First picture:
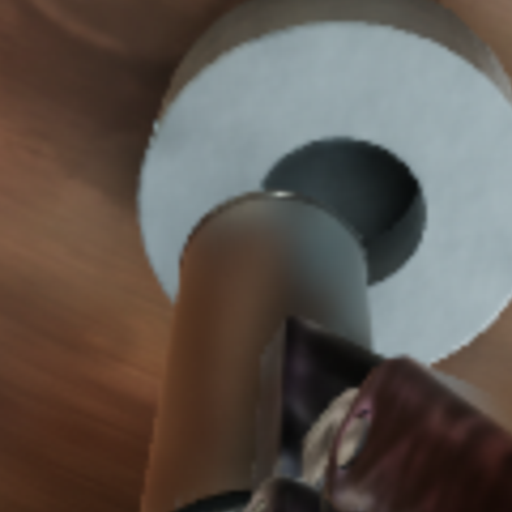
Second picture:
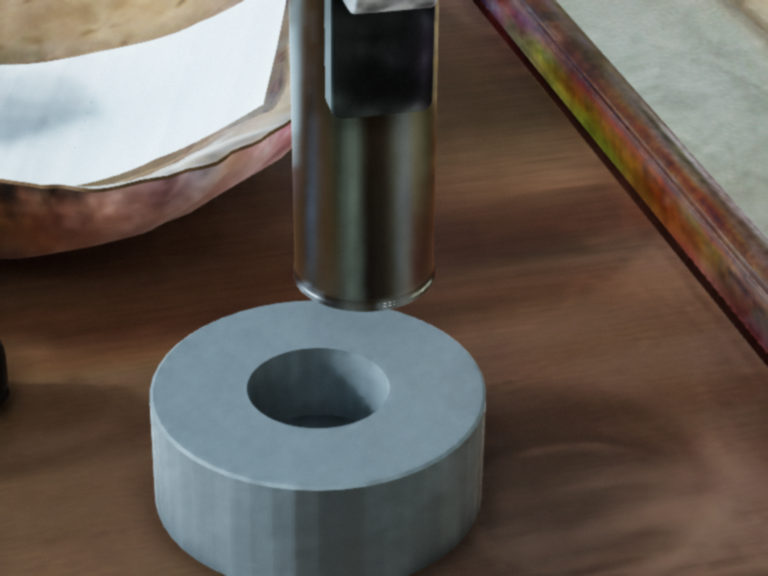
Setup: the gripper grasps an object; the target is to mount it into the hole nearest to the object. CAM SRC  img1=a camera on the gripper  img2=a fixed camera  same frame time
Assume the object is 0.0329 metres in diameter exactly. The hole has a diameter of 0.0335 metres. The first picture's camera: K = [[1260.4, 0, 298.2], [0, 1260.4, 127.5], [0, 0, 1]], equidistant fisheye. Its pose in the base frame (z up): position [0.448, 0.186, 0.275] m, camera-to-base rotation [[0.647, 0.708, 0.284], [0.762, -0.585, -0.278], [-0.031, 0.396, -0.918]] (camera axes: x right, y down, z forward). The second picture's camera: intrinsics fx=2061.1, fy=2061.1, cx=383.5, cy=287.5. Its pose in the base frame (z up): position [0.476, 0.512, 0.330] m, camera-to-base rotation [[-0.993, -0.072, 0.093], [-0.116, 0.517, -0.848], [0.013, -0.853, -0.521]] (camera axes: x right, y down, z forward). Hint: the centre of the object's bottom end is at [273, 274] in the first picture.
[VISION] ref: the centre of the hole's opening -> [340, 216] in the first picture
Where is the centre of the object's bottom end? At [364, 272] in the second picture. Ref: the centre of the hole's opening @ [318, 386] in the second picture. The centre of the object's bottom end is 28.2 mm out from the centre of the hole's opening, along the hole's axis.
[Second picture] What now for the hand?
Tilt the object's tail end 2° farther from the camera, pivoting on its leading end. Shift the object 10.6 mm left and 5.4 mm closer to the camera. Then guide it straight in.
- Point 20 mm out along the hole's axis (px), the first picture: [340, 267]
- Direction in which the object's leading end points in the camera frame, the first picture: [0.00, -0.38, 0.93]
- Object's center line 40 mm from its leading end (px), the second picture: [363, 120]
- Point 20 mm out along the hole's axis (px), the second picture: [317, 315]
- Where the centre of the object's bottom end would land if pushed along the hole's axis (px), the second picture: [363, 374]
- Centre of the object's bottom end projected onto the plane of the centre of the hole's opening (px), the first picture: [280, 201]
